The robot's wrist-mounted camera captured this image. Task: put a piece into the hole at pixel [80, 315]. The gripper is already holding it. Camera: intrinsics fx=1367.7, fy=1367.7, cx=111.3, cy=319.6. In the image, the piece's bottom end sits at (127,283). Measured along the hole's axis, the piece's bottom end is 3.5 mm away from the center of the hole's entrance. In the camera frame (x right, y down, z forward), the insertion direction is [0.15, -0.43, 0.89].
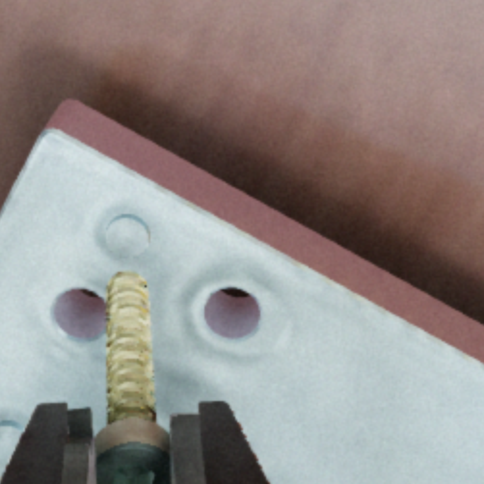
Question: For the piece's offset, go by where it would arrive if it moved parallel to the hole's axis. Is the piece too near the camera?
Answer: Yes
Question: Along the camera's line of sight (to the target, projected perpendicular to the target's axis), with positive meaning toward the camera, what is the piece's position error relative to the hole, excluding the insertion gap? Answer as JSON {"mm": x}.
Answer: {"mm": 8}
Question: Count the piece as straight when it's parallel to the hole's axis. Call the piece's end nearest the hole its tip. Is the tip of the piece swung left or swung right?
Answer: It's swung left.
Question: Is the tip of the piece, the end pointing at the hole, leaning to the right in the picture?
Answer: No
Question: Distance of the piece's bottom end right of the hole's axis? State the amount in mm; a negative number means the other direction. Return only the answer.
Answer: 4
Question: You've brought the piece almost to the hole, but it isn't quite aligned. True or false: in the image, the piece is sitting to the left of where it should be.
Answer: False
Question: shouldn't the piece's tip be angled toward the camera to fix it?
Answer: no
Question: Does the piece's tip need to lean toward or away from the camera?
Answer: It needs to lean away from the camera.
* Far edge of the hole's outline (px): (71,338)
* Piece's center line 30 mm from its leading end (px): (133,450)
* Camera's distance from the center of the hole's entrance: 16.1 cm
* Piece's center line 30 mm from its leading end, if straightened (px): (81,413)
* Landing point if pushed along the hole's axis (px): (131,271)
